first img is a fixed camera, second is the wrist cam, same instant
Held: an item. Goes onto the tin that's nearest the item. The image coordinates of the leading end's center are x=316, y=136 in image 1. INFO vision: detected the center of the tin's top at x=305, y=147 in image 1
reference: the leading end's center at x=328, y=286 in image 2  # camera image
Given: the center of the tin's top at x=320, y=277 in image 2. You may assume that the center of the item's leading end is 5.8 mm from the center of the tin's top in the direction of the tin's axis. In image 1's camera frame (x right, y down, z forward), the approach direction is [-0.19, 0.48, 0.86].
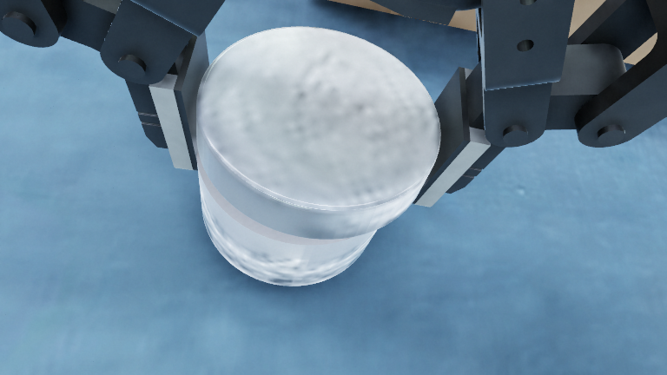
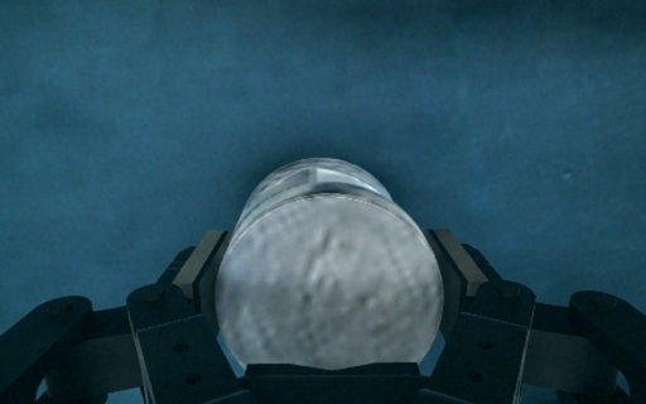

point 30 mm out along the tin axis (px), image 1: x=323, y=72
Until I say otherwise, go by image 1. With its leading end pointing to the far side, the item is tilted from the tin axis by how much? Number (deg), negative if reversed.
-5
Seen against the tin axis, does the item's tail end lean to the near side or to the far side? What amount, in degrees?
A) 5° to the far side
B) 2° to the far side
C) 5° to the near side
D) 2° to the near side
A
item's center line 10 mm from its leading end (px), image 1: x=322, y=111
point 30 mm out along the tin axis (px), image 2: x=320, y=332
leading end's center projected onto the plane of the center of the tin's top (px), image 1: x=313, y=149
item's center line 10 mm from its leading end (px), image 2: x=329, y=301
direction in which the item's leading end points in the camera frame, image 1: [-0.19, 0.55, 0.81]
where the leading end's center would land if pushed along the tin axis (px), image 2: x=328, y=277
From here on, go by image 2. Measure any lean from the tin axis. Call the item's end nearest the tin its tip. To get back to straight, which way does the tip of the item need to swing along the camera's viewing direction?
Toward the camera
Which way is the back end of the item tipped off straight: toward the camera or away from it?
The back end is tipped toward the camera.
